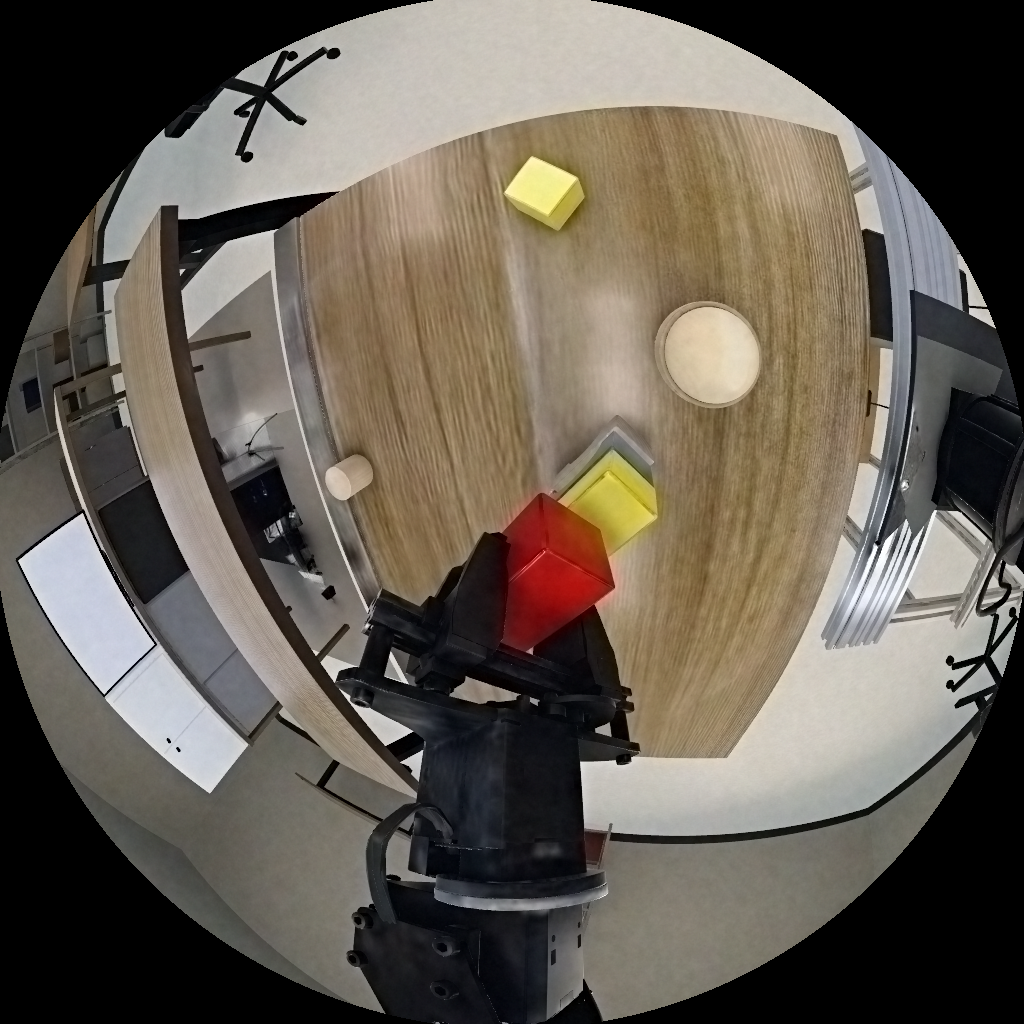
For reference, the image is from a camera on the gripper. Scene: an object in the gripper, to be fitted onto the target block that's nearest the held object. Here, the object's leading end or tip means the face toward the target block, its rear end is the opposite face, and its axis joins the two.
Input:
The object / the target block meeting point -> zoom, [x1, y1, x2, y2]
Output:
[310, 260, 710, 660]
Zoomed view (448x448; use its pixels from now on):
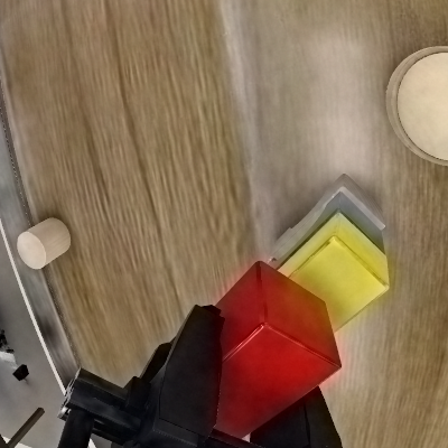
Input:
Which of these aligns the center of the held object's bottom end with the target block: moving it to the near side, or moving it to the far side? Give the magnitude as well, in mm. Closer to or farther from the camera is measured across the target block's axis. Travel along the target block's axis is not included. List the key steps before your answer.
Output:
Leading end at (239, 334), target block at (306, 312)
Gap along the axis ≈ 14.3 mm
Pushed straight on, it lands at (248, 313)
Its miss has a component of 21.6 px to the far side
Scale that way ≈ 2.15 px/mm
Offset = 21.6 / 2.15 = 10.0 mm
=> Near side, 10.0 mm
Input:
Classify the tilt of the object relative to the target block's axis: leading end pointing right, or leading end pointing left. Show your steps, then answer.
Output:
Leading end at (239, 334)
30 mm back along its center line: (239, 399)
If it were straight, that would be at (212, 387)
The difference has a component of 28.6 px right
At about 3.2 px/mm, that's 28.6 / 3.2 = 8.9 mm
Its rear end leans asin(8.9 / 30) = 17° that way, so its leading end points left
=> Left
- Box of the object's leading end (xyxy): [161, 256, 327, 390]
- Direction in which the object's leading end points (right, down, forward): [0.02, -0.59, 0.81]
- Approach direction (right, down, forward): [0.30, -0.45, 0.84]
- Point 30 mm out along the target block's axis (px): (293, 360)
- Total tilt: 18°
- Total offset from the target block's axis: 23.0 mm
